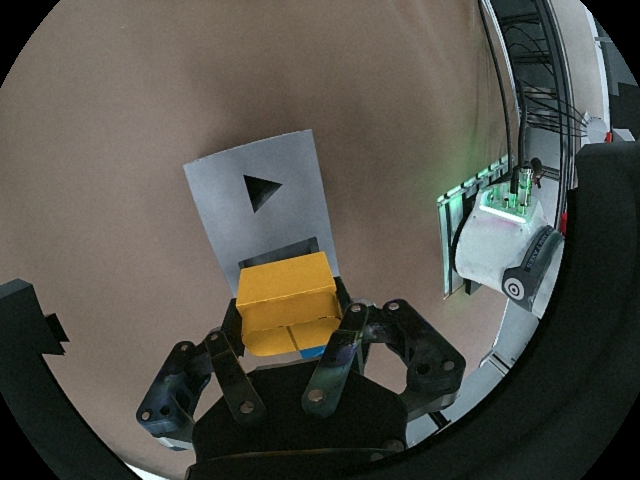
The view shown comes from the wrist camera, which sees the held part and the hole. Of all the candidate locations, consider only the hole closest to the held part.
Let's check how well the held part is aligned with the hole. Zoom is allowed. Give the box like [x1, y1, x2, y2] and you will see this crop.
[200, 210, 360, 370]
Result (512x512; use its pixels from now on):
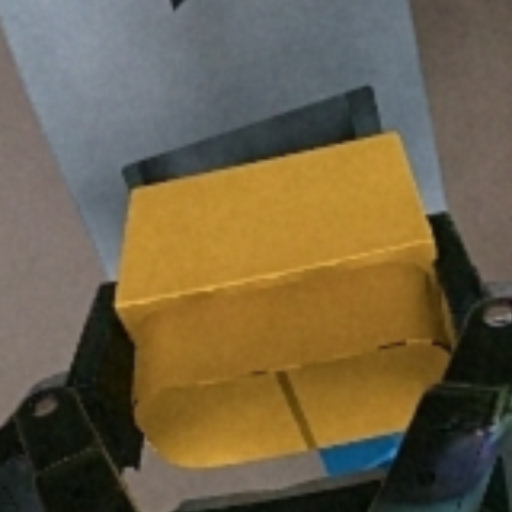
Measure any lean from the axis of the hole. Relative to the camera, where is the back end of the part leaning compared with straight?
Away from the camera
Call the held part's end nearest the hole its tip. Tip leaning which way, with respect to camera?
Toward the camera.
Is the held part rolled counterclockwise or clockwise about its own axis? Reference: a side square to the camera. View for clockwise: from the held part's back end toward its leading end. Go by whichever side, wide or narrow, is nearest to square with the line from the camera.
Counterclockwise
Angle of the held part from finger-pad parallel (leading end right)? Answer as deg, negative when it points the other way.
0
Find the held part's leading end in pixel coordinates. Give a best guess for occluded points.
[277, 213]
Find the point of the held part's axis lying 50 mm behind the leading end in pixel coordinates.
[294, 383]
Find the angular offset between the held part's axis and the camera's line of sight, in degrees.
40°
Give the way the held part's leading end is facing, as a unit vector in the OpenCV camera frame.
[-0.16, -0.52, 0.84]
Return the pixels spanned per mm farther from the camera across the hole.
3.4
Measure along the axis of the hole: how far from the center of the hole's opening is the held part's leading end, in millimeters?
15.8 mm
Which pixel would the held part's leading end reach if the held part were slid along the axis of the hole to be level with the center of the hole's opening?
[263, 181]
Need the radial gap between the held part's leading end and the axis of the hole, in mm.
0.5 mm
